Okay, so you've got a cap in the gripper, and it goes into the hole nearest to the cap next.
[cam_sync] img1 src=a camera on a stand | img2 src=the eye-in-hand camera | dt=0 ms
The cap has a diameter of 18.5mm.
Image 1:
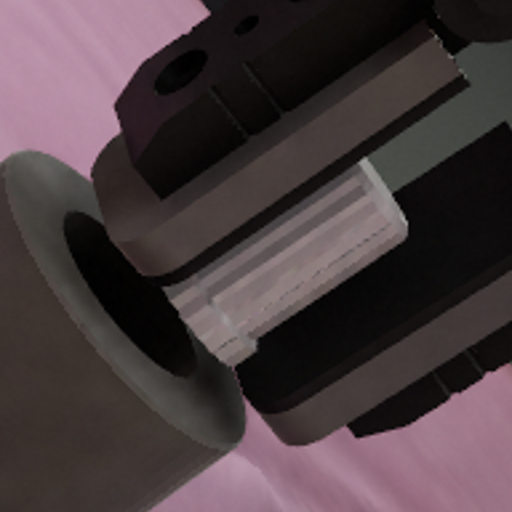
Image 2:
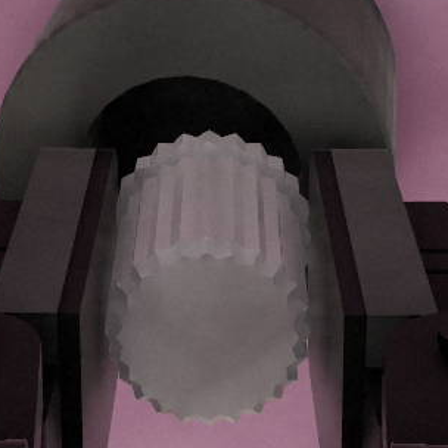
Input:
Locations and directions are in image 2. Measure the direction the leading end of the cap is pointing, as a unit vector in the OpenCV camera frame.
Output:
[0.03, -0.26, 0.96]
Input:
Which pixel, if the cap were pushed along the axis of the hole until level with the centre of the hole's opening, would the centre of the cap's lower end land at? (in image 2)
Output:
(215, 203)
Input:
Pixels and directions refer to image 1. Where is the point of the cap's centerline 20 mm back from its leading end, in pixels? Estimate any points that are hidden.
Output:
(340, 185)
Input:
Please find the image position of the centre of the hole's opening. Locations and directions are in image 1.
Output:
(130, 293)
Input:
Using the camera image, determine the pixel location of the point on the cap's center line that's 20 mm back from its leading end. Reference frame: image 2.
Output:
(207, 319)
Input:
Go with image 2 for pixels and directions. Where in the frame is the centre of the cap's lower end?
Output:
(210, 225)
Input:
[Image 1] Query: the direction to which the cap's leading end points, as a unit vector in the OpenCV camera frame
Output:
[-0.80, 0.57, 0.16]
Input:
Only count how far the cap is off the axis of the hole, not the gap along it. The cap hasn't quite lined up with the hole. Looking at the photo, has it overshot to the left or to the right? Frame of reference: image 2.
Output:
It has overshot to the right.
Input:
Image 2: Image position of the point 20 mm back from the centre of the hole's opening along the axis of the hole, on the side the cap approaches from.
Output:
(160, 283)
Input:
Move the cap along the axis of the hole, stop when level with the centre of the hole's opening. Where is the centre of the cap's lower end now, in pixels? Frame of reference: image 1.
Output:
(147, 318)
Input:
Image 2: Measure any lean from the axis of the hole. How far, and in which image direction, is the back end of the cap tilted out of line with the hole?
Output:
4.6° to the right
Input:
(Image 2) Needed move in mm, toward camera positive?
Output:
1.4 mm
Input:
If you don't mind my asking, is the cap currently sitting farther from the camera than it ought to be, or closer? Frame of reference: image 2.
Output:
farther
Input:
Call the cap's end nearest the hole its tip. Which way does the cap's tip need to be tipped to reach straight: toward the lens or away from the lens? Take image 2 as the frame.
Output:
Toward the lens, by 5.4°.
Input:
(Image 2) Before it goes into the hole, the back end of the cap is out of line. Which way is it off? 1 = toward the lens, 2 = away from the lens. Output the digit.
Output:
1
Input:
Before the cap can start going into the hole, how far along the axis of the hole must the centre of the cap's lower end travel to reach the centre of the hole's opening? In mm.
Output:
4.7 mm
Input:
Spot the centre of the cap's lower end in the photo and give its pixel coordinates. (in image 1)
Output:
(181, 292)
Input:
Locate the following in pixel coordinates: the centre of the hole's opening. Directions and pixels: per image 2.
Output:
(189, 182)
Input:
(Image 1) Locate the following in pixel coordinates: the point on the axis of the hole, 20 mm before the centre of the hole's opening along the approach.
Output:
(278, 180)
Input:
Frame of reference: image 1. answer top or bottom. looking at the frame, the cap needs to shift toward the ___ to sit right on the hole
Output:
top
